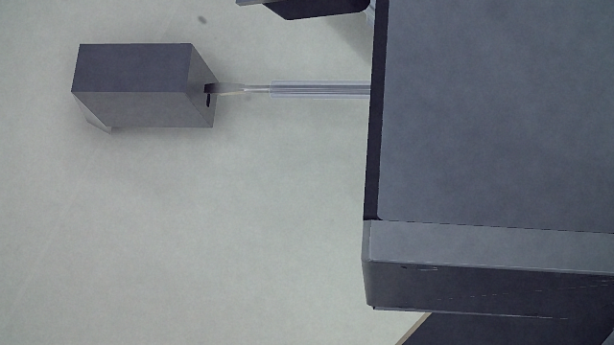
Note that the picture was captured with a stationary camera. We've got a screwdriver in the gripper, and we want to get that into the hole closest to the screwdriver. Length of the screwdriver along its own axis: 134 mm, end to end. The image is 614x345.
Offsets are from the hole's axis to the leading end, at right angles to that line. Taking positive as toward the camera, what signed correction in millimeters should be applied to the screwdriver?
-6.1 mm
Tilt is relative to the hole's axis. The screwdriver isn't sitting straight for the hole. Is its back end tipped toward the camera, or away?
Away
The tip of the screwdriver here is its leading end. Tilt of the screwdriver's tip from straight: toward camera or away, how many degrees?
Toward, 2°
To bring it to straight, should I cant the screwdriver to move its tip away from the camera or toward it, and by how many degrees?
Tip away from the camera, 2°
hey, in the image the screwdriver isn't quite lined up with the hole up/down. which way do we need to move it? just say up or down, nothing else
down
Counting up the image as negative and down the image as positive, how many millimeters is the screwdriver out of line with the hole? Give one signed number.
-3.8 mm
